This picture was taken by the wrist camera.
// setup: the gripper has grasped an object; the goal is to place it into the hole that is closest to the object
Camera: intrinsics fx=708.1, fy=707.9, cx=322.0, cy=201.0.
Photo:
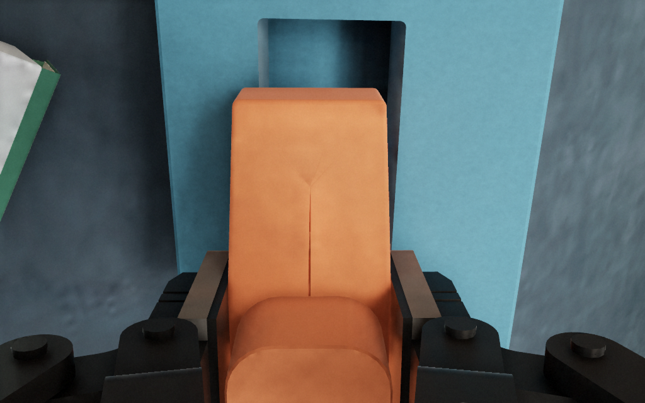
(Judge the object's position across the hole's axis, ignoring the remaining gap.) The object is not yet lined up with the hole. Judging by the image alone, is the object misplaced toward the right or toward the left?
Toward the left
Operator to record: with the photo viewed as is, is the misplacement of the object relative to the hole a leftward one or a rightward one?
Leftward
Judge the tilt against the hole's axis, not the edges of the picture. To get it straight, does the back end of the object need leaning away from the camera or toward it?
Away from the camera
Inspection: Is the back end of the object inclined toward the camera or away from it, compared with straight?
The back end is inclined 8° toward the camera.
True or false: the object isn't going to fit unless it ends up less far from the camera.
True
